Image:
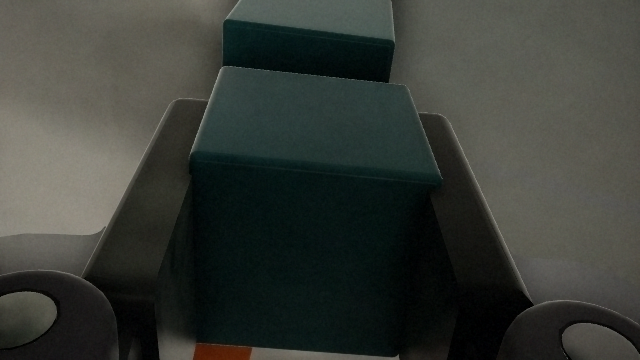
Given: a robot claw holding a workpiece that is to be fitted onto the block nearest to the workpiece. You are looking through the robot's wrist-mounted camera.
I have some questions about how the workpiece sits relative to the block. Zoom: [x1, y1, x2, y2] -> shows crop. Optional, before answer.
[120, 0, 470, 350]
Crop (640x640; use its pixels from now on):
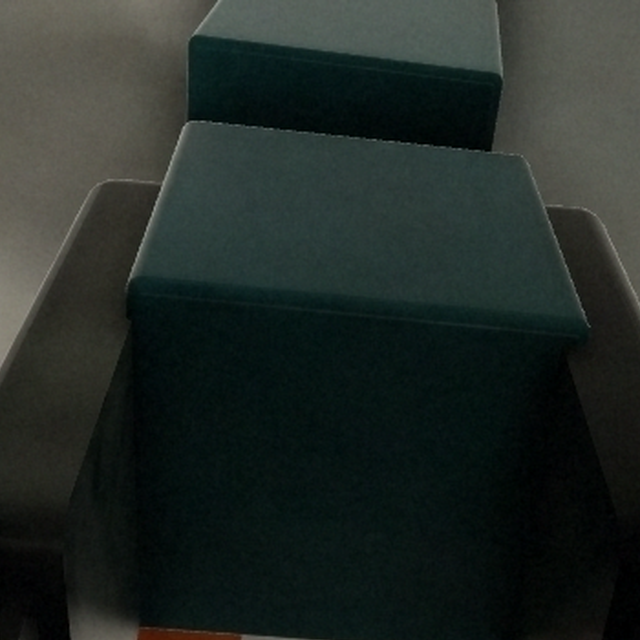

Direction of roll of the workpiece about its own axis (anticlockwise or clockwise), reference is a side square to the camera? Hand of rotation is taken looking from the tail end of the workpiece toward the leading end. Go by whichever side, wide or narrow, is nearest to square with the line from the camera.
clockwise
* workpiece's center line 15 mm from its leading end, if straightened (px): (318, 393)

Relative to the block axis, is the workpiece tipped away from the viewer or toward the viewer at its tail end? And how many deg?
toward, 1°

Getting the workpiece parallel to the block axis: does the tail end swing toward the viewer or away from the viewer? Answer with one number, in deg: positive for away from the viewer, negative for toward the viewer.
1
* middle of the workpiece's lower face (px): (340, 287)
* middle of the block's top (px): (331, 202)
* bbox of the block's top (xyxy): [178, 34, 507, 349]

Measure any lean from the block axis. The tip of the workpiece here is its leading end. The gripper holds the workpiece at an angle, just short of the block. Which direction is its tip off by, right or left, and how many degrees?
Left, 5 degrees

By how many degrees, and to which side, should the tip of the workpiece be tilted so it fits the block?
5° to the right
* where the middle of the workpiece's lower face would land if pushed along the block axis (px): (351, 233)
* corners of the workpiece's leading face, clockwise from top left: (184, 115), (529, 152), (471, 432), (173, 406)
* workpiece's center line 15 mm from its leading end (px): (338, 393)

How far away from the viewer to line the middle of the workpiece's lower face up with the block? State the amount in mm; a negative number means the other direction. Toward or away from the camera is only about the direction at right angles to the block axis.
-2.4
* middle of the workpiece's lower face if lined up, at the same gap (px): (318, 254)
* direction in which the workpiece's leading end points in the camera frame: [-0.02, -0.51, 0.86]
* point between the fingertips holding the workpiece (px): (340, 315)

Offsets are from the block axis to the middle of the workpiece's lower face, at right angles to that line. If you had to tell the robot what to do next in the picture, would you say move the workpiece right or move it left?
I'd say move it left.
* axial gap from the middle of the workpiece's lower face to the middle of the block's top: 9.8 mm
